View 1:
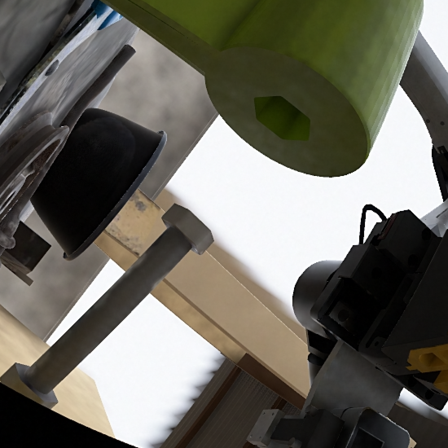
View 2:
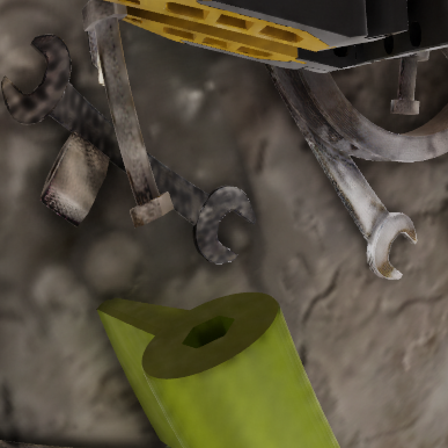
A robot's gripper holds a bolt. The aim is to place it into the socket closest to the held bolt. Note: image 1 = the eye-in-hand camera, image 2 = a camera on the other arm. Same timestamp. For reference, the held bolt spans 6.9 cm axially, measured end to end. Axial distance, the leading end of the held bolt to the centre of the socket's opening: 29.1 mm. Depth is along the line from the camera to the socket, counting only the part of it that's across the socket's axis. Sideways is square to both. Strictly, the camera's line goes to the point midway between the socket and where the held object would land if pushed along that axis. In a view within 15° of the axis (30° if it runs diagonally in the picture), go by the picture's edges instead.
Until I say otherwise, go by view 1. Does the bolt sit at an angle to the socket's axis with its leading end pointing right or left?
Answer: right
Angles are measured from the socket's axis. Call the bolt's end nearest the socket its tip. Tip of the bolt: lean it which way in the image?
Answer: Left
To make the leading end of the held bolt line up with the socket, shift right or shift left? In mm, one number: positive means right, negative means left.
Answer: 3.1
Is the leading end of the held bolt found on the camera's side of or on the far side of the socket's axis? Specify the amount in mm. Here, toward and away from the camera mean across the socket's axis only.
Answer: far side, 2.1 mm
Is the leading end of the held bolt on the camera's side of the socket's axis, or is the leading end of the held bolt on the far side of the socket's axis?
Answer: far side
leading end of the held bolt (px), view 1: (194, 222)
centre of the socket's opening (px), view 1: (281, 119)
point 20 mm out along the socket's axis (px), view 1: (234, 192)
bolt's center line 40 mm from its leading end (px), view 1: (52, 368)
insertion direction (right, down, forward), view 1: [0.58, -0.76, 0.28]
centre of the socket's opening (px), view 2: (208, 331)
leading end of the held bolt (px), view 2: (154, 217)
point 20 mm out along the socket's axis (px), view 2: (179, 252)
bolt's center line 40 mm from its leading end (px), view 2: (108, 42)
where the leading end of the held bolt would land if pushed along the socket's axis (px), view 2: (195, 335)
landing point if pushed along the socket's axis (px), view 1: (267, 115)
